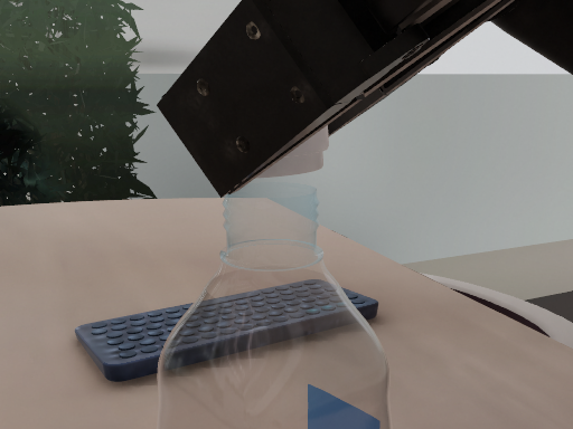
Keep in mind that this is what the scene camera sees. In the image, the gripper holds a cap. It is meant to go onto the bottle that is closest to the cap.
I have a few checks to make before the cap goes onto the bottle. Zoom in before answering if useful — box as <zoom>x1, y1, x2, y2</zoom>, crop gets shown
<zoom>170, 90, 360, 280</zoom>
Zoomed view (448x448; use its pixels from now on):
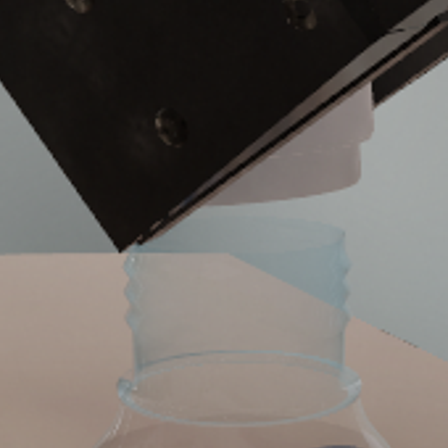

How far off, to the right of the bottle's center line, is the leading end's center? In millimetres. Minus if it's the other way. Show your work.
Leading end at [228, 188], bottle at [238, 252]
Gap along the axis ≈ 8.9 mm
Pushed straight on, it lands at [229, 268]
Its miss has a component of 8.7 px to the left
Scale that way ≈ 8.79 px/mm
Offset = 8.7 / 8.79 = 1.0 mm
=> -1.0

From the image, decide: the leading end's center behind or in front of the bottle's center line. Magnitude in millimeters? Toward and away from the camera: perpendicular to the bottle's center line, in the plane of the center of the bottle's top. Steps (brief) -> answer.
Leading end at [228, 188], bottle at [238, 252]
Gap along the axis ≈ 8.9 mm
Pushed straight on, it lands at [229, 268]
Its miss has a component of 15.9 px toward the viewer
Scale that way ≈ 1.66 px/mm
Offset = 15.9 / 1.66 = 9.6 mm
=> 9.6 mm in front

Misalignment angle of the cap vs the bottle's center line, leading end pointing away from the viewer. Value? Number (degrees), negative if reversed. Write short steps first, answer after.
If it were straight, the cap would be seen about 82° from end-on
It's seen about 83° from end-on
Its rear end leans 83 - 82 = 1° away from the viewer, so its leading end points toward the viewer
=> -1

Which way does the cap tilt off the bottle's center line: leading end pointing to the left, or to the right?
right

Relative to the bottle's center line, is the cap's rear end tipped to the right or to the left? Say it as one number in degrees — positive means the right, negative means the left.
-3
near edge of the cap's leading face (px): [228, 206]
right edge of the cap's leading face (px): [361, 179]
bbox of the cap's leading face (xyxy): [95, 171, 360, 208]
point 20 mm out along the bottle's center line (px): [236, 80]
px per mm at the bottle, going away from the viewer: 1.6
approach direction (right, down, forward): [0.01, 0.98, 0.21]
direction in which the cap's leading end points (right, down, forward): [0.06, 0.98, 0.19]
